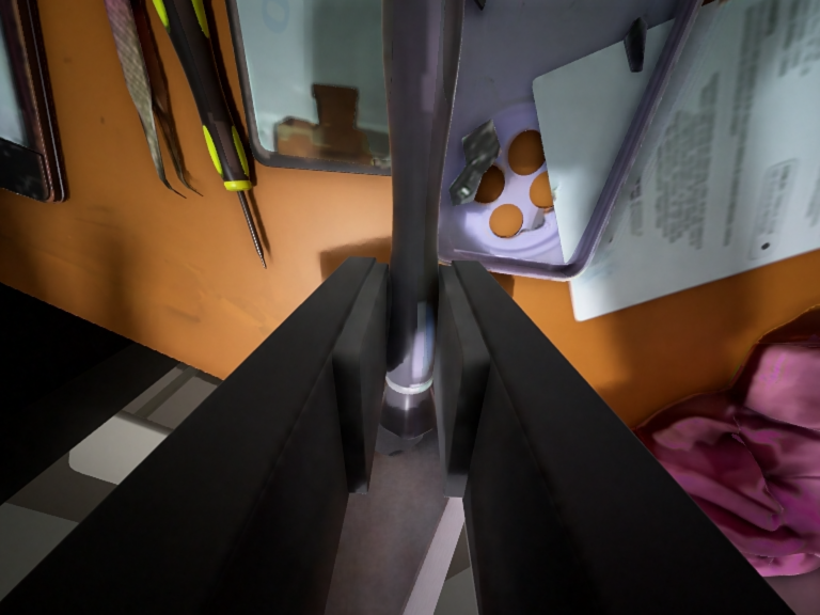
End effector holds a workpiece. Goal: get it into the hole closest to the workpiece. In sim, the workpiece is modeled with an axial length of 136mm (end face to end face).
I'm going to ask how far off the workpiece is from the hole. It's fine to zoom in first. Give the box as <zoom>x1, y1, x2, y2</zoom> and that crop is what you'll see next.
<zoom>190, 140, 580, 530</zoom>
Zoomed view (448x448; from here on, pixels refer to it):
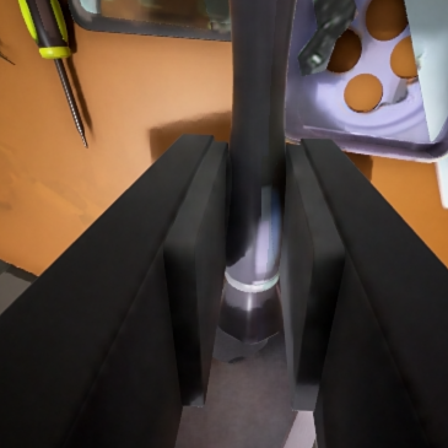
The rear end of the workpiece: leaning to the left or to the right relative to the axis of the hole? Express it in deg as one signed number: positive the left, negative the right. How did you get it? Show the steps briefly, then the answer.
Leading end at [250, 317]
50 mm back along its center line: [257, 126]
If it were straight, that would be at [235, 126]
The difference has a component of 21.9 px to the right
At about 5.33 px/mm, that's 21.9 / 5.33 = 4.1 mm
Its rear end leans asin(4.1 / 50) = 5° that way, so its leading end points to the left
=> -5
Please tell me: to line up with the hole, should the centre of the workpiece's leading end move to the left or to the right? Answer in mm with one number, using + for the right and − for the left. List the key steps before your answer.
Leading end at [250, 317], hole at [233, 327]
Gap along the axis ≈ 3.1 mm
Pushed straight in, it lands at [251, 325]
Its miss has a component of 18.1 px to the right
Scale that way ≈ 3.8 px/mm
Offset = 18.1 / 3.8 = 4.8 mm
=> -4.8
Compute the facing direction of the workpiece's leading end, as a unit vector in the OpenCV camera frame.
[-0.03, 0.90, 0.44]
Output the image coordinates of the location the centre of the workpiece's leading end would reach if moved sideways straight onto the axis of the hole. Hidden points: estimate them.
[232, 319]
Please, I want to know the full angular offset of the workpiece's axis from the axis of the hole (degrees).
5
